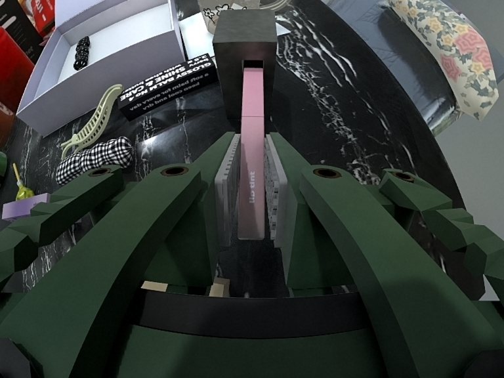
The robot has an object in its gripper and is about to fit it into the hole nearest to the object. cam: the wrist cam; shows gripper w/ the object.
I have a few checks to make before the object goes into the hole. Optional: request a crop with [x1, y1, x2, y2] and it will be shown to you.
[200, 30, 300, 130]
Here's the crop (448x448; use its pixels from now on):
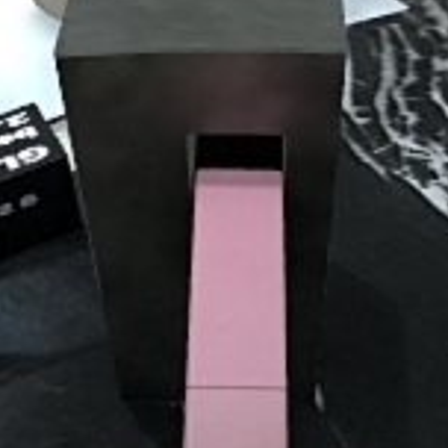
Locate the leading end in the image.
(238, 196)
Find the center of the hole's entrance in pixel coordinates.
(236, 168)
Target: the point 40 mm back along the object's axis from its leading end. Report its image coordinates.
(235, 398)
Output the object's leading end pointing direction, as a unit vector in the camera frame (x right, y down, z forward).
[0.01, -0.96, 0.28]
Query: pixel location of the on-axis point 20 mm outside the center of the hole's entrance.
(233, 258)
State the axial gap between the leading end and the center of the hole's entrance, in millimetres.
1.6 mm
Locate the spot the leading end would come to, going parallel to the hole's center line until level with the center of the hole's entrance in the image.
(239, 190)
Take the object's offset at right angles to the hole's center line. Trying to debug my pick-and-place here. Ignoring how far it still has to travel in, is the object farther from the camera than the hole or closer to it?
Farther
